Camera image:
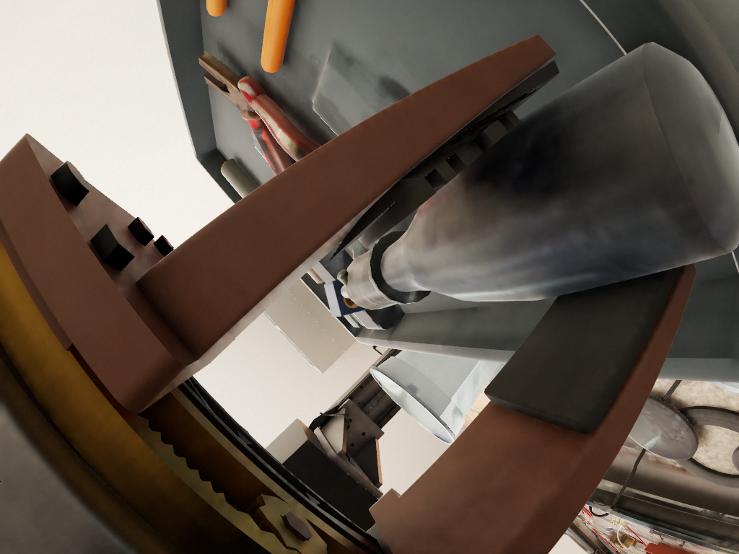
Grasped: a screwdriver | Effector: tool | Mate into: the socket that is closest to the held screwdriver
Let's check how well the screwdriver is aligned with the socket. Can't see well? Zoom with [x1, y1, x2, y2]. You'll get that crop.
[310, 230, 410, 330]
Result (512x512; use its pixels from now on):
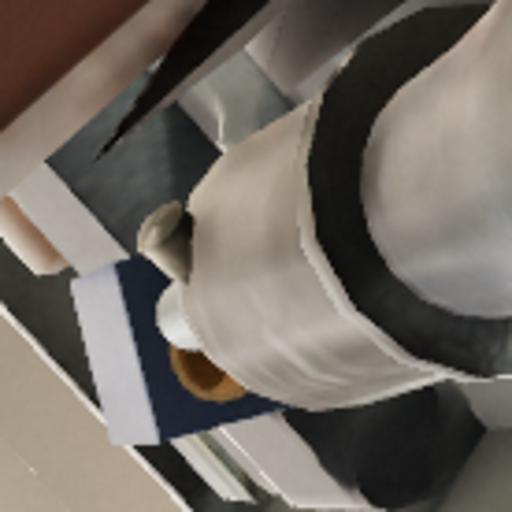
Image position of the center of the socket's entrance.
(218, 349)
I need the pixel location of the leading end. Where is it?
(190, 315)
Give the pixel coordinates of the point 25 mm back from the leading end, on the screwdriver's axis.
(258, 289)
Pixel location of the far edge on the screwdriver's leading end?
(224, 306)
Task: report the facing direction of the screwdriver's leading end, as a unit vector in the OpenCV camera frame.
[-0.31, 0.13, 0.94]
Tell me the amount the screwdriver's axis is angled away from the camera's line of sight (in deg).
16
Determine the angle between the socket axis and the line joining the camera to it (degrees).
16
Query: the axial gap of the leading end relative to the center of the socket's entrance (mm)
4.3
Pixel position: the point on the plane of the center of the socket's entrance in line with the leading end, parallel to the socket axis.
(180, 317)
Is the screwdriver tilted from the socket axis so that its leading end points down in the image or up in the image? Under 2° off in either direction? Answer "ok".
ok
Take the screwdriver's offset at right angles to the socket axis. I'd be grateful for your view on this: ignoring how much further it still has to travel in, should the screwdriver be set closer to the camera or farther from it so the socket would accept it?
farther
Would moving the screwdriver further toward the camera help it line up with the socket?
No
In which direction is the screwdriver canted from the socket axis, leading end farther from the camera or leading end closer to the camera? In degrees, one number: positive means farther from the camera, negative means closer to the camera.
0
